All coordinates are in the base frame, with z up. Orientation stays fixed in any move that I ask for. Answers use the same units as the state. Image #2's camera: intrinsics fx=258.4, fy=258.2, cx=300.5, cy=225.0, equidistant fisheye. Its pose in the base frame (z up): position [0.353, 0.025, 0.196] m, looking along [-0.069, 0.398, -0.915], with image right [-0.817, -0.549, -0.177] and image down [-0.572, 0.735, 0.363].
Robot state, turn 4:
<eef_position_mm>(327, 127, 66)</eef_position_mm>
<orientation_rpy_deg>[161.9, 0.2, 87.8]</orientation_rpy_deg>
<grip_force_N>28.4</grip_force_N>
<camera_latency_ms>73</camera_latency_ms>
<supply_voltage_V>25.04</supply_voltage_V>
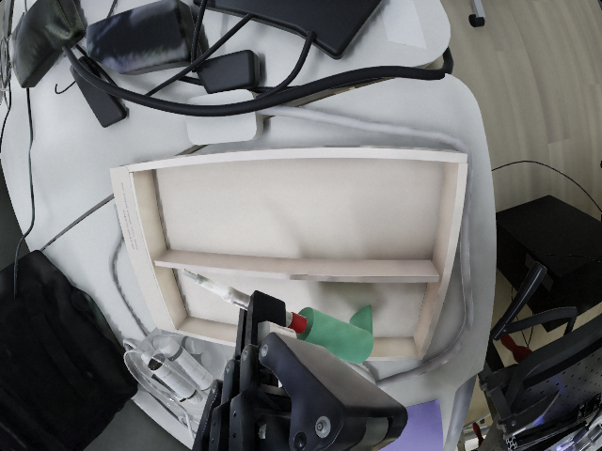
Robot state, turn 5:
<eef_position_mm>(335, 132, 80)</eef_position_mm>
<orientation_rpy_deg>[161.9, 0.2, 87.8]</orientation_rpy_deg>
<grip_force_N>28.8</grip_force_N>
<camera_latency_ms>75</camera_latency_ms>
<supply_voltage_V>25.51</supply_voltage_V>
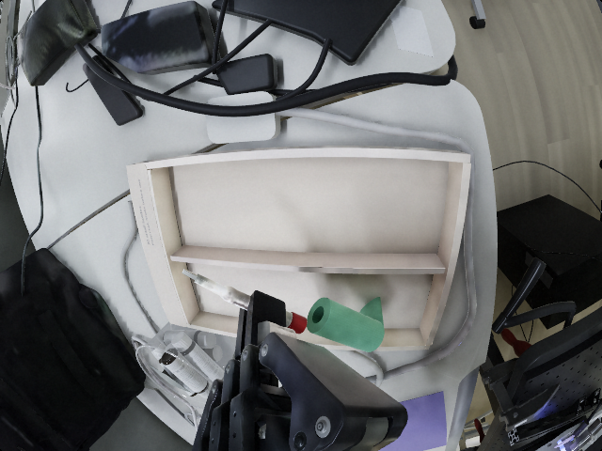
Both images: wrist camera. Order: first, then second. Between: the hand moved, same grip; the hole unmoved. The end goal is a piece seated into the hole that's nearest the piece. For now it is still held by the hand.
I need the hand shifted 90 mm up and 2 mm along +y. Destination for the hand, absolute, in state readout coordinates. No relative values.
(335, 134, 170)
